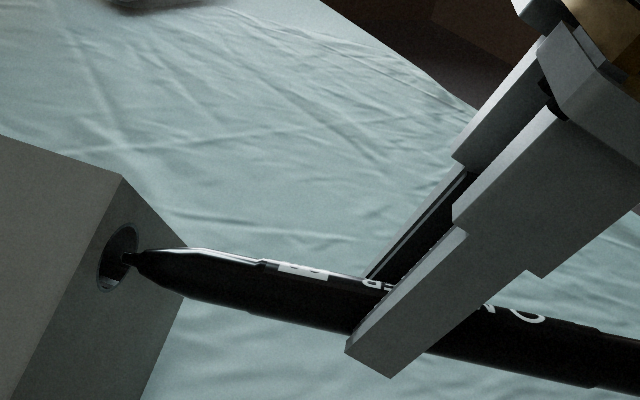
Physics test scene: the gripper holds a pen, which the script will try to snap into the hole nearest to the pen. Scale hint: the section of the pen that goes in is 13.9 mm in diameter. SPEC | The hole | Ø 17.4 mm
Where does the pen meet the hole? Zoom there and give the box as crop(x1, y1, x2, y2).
crop(70, 150, 300, 380)
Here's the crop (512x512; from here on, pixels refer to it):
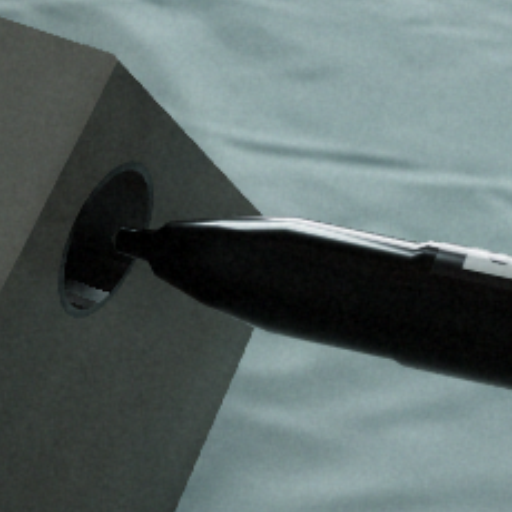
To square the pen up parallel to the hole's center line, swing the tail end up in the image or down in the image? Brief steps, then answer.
Leading end at (110, 237)
30 mm back along its center line: (352, 289)
If it were straight, that would be at (341, 318)
The difference has a component of 31.7 px up in the image
At about 8.74 px/mm, that's 31.7 / 8.74 = 3.6 mm
Its tail end leans asin(3.6 / 30) = 7° that way, so its leading end points down in the image
Answer: Down
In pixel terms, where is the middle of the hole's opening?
(108, 239)
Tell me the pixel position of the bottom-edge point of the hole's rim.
(78, 309)
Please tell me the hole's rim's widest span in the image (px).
151
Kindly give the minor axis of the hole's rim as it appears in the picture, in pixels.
64
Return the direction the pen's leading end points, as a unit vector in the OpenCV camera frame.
[-0.98, -0.19, 0.09]
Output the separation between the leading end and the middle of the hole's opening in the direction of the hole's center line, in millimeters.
0.3
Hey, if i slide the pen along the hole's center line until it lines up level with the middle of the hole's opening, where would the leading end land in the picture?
(108, 236)
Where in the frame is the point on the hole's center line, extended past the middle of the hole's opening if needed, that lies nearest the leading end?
(110, 240)
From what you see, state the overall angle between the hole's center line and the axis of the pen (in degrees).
7
